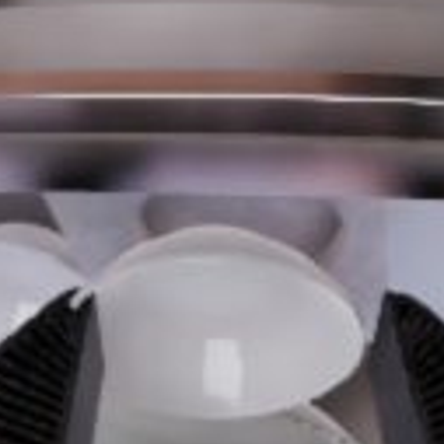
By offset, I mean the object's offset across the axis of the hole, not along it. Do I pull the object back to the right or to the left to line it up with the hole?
right

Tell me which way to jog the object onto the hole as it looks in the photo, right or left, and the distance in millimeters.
Right, 6 millimeters

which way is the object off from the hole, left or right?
left

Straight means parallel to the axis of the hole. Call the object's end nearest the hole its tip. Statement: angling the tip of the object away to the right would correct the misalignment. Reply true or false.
true

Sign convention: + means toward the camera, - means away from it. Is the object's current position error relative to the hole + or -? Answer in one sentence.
The error is +.

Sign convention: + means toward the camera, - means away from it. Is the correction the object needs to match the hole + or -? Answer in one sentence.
The correction is -.

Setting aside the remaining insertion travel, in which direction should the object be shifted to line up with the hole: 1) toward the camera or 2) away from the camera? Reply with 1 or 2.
2
